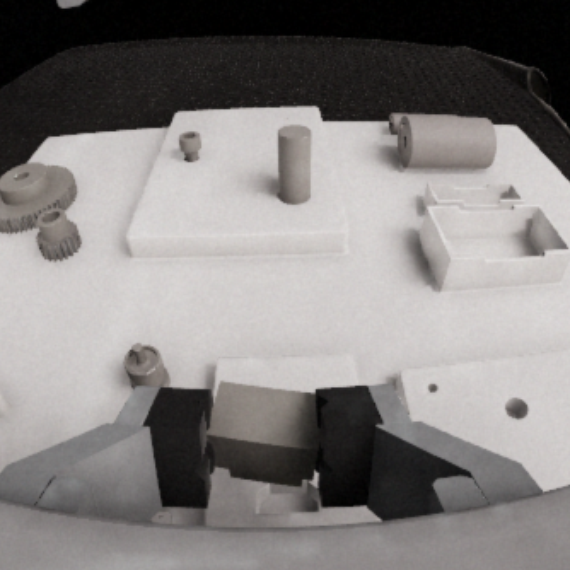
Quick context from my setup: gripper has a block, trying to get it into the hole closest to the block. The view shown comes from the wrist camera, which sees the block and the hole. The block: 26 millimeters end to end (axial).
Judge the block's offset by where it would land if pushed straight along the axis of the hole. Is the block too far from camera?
No
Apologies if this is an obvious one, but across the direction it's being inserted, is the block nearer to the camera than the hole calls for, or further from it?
nearer
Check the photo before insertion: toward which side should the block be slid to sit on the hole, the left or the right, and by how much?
The right, 4.9 mm
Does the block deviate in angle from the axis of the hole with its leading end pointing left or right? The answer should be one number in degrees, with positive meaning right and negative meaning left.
-1
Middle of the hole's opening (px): (288, 497)
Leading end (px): (268, 467)
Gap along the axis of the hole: 31.1 mm
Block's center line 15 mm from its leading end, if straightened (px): (266, 439)
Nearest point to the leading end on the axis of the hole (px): (289, 455)
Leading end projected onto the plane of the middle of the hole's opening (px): (272, 507)
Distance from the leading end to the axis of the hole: 5.8 mm
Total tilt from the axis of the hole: 1 deg
